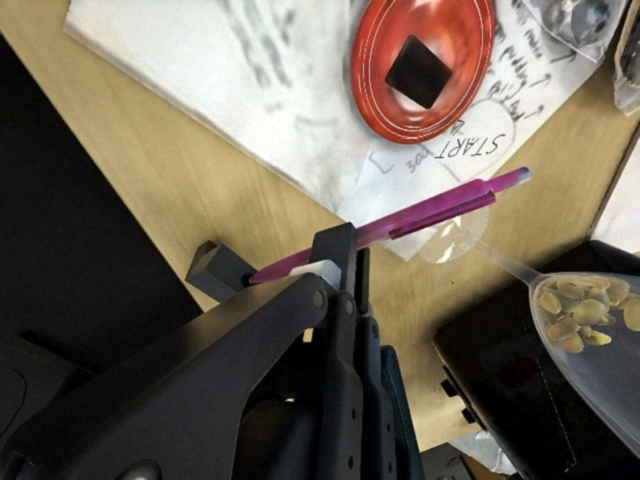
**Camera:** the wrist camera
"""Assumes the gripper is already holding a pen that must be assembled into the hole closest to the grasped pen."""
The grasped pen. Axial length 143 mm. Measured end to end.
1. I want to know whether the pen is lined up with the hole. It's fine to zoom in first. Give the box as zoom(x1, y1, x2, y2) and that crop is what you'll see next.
zoom(180, 230, 300, 350)
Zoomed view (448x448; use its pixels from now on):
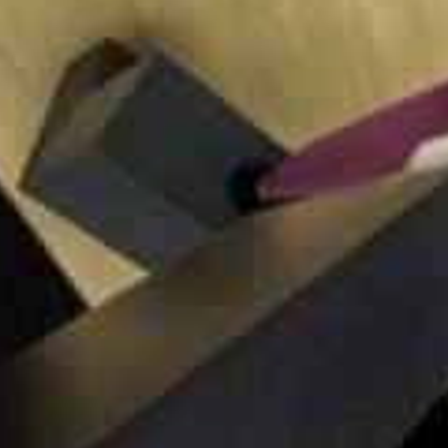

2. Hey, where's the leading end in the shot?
(262, 191)

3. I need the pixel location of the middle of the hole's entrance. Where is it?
(258, 192)

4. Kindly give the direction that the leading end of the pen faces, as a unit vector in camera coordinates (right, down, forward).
[-0.85, 0.35, 0.40]

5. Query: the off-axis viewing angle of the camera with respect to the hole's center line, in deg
35

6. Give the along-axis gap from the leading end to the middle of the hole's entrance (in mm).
12.6

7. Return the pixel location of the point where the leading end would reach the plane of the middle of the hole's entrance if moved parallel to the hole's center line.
(221, 207)

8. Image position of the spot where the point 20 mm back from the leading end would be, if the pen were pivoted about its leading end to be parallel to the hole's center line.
(337, 162)

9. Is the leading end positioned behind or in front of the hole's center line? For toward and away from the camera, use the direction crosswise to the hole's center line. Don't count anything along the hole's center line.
In front

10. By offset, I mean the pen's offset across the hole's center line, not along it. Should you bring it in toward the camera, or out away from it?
Out away from it

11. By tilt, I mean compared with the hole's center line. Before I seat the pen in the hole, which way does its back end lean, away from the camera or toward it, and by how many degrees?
Away from the camera, by 12 degrees.

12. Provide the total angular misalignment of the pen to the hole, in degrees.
12
